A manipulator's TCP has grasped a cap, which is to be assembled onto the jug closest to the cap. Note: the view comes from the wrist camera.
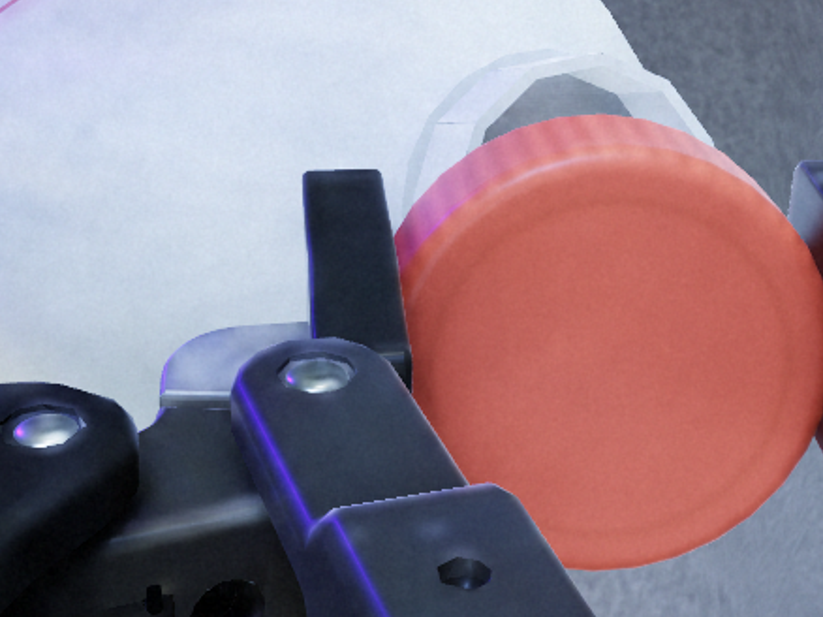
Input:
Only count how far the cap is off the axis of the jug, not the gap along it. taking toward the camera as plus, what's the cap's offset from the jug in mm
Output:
+13.7 mm
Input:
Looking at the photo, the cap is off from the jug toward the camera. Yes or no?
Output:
Yes
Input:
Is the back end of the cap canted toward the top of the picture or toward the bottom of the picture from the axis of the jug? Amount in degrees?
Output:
Down, 19 degrees
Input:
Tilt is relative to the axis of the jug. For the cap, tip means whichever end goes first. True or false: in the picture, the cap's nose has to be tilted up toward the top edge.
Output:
False
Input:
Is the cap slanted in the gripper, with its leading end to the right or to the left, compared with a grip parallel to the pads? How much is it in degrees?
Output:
0 degrees
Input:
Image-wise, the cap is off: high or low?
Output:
Low
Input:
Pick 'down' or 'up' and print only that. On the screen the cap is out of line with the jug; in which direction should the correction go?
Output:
up
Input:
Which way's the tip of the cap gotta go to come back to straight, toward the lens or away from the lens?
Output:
Toward
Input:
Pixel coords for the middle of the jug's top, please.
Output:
[593, 211]
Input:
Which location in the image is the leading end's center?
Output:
[584, 316]
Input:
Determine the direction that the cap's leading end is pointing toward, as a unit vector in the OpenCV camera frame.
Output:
[-0.01, -0.27, 0.96]
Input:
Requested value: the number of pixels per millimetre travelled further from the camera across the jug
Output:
8.0
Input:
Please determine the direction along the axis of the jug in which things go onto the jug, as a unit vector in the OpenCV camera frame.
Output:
[-0.39, 0.01, 0.92]
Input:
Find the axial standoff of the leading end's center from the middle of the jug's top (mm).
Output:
21.4 mm
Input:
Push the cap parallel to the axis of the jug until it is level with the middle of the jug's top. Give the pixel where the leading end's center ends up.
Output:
[473, 300]
